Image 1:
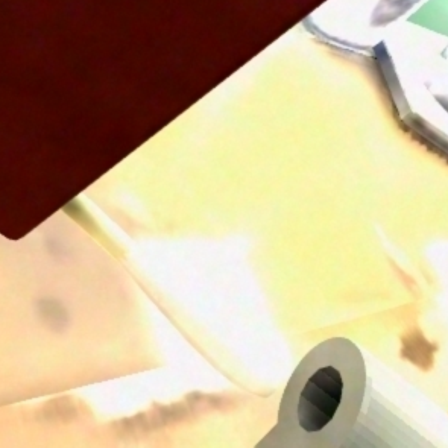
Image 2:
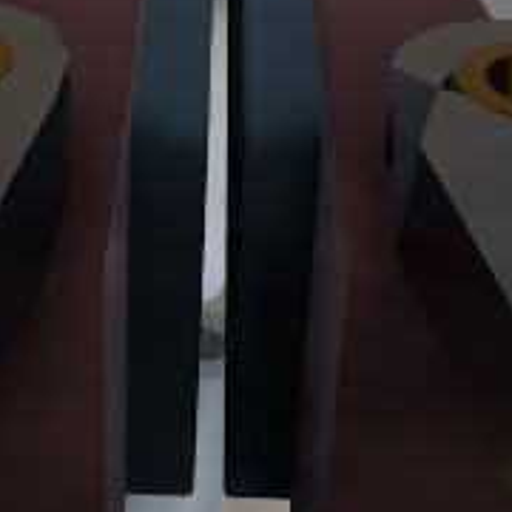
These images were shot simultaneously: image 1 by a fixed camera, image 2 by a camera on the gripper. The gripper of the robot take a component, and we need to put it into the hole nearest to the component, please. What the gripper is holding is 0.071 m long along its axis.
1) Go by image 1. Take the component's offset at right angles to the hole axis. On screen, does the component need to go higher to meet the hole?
Yes
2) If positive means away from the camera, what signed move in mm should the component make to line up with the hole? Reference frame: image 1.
-2 mm
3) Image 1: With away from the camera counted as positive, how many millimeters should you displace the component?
-2 mm
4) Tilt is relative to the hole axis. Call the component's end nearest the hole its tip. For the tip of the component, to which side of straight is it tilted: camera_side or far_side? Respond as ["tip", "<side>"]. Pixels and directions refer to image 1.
["tip", "far_side"]
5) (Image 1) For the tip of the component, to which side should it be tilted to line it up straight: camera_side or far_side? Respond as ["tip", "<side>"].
["tip", "camera_side"]
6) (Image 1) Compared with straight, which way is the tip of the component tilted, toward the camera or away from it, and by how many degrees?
Away from the camera, 15°
